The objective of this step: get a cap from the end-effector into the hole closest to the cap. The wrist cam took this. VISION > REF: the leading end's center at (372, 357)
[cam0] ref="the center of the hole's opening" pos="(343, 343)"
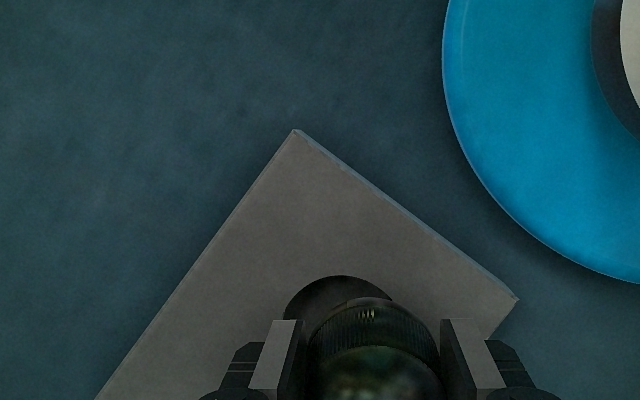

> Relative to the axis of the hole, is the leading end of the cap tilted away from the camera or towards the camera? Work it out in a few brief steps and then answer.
Leading end at (372, 357)
10 mm back along its center line: (372, 381)
If it were straight, that would be at (372, 372)
The difference has a component of 9.4 px away from the camera
At about 4.59 px/mm, that's 9.4 / 4.59 = 2.0 mm
Its back end leans asin(2.0 / 10) = 12° that way, so its leading end points towards the camera
So: towards
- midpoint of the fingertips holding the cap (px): (373, 373)
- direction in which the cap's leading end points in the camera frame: [0.05, -0.30, 0.95]
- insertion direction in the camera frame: [0.07, -0.10, 0.99]
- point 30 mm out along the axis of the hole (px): (338, 388)
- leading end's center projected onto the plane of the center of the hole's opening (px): (371, 343)
